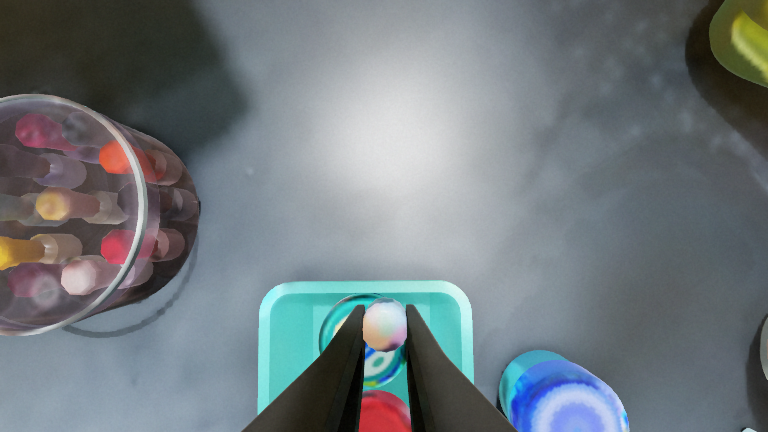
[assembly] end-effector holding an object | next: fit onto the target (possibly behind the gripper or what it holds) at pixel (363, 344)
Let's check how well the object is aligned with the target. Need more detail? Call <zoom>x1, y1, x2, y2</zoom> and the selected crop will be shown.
<zoom>260, 152, 540, 432</zoom>
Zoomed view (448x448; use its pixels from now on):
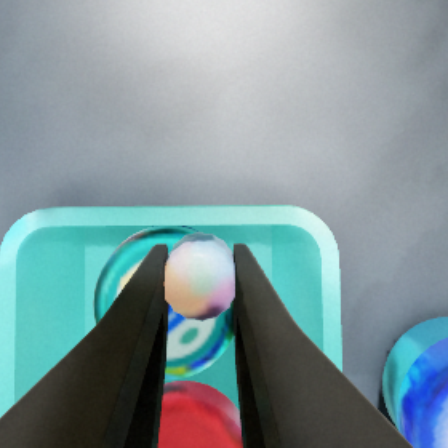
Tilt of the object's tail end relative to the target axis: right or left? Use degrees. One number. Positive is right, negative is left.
-1
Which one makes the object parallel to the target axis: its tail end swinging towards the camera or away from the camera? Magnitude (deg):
towards, 1°
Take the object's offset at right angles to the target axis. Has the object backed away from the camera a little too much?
No
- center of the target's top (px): [165, 307]
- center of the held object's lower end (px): [200, 266]
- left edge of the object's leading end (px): [166, 261]
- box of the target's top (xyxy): [93, 234, 238, 382]
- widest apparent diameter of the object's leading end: 71 px
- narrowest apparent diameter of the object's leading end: 68 px
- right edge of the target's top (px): [238, 318]
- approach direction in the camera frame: [0.01, 0.06, 1.00]
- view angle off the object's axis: 17°
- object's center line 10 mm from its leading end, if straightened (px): [200, 280]
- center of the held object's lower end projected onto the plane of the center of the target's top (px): [200, 266]
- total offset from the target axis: 12.9 mm
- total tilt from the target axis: 1°
